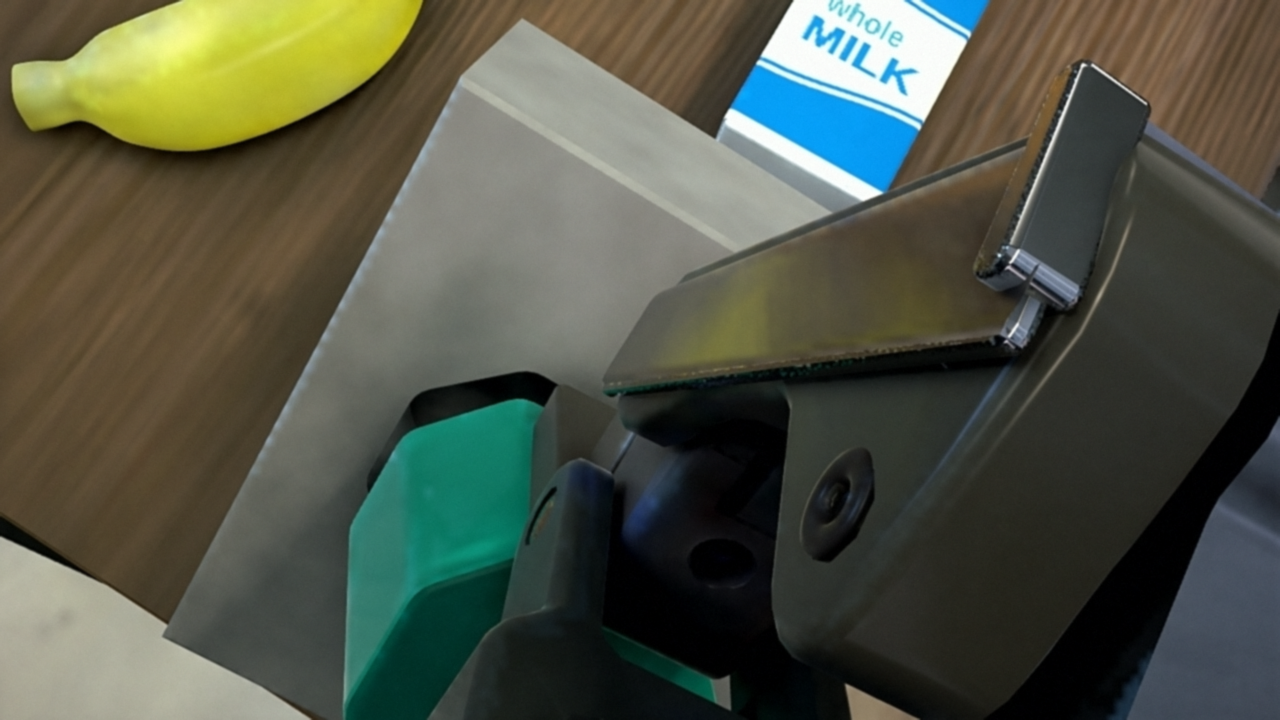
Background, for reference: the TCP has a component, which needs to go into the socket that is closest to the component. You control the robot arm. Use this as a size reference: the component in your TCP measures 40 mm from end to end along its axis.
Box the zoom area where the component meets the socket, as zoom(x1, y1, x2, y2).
zoom(290, 160, 850, 720)
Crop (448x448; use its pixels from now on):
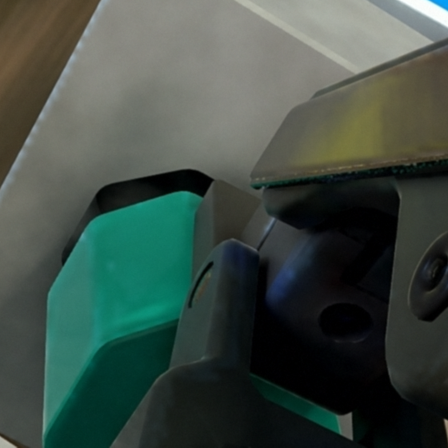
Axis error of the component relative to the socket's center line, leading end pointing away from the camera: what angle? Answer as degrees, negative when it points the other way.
9.8
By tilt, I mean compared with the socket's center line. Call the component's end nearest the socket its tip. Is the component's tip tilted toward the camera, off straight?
No.
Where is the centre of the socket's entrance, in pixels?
(178, 277)
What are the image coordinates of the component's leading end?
(167, 300)
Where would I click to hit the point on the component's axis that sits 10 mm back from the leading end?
(174, 330)
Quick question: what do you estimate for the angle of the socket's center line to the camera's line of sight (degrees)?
33.8°
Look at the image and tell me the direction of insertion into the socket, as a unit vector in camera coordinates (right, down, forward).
[0.08, -0.42, 0.90]
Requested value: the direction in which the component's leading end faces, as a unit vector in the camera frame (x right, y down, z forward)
[-0.22, -0.34, 0.92]
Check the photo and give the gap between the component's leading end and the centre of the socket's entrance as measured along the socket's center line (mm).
7.4 mm
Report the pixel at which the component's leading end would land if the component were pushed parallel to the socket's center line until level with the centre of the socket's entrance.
(175, 277)
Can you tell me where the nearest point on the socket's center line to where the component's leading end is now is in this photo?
(171, 301)
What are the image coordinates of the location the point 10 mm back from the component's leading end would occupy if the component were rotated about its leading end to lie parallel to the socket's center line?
(156, 335)
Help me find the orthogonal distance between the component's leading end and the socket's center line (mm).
0.6 mm
